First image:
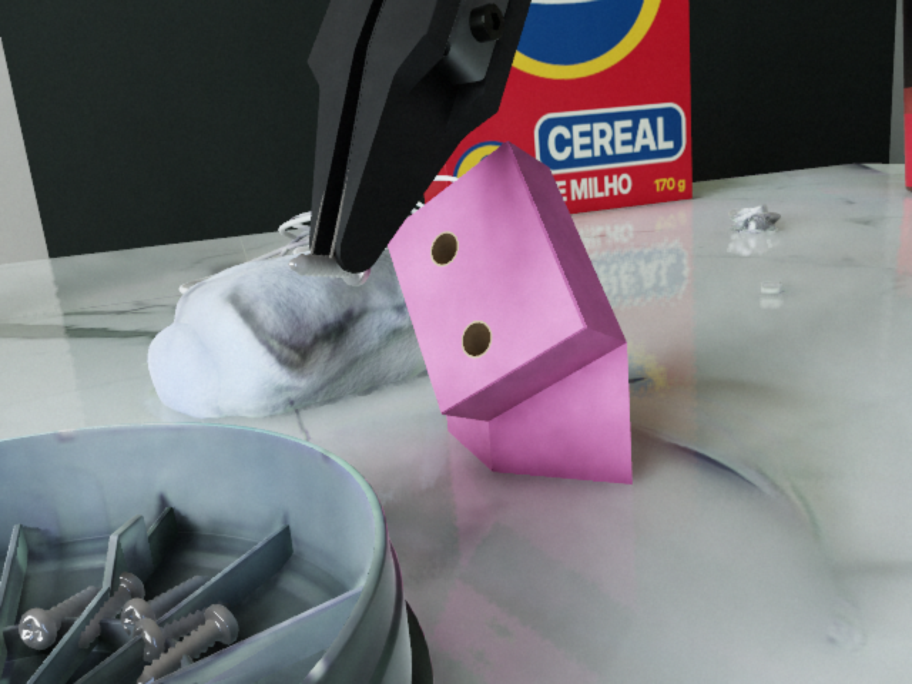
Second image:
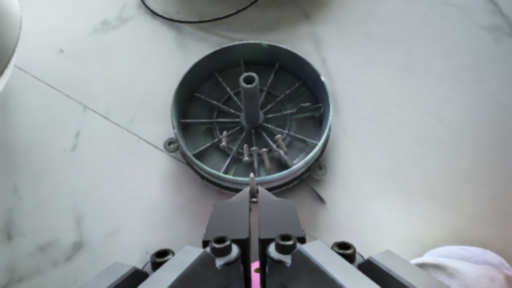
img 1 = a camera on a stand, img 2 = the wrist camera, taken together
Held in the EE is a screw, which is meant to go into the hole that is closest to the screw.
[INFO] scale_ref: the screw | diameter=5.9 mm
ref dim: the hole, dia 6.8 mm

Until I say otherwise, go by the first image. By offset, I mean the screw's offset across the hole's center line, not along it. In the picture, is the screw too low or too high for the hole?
It's too high in the picture.
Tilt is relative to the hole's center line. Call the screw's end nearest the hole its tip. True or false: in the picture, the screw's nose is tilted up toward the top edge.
True
